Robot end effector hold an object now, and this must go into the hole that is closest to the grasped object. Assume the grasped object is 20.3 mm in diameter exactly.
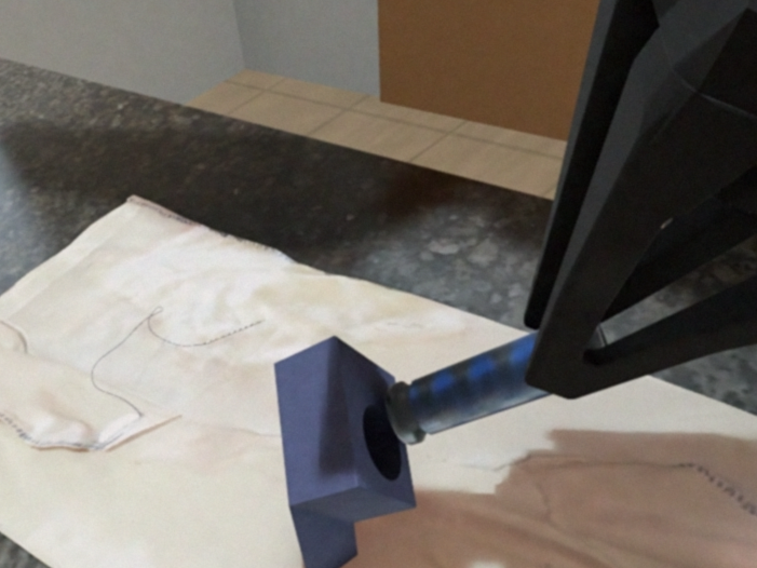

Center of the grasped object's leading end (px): (399, 415)
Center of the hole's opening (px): (382, 442)
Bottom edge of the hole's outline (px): (395, 480)
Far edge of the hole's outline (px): (397, 437)
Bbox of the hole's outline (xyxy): [362, 404, 401, 480]
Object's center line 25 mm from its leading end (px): (477, 387)
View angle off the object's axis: 69.3°
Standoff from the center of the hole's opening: 0.0028 m
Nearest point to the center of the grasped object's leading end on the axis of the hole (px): (391, 439)
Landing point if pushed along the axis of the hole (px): (391, 418)

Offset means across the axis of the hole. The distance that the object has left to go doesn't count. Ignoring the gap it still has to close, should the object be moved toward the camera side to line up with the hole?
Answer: Yes

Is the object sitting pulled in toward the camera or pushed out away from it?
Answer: Pushed out away from the camera, 12.8 mm.
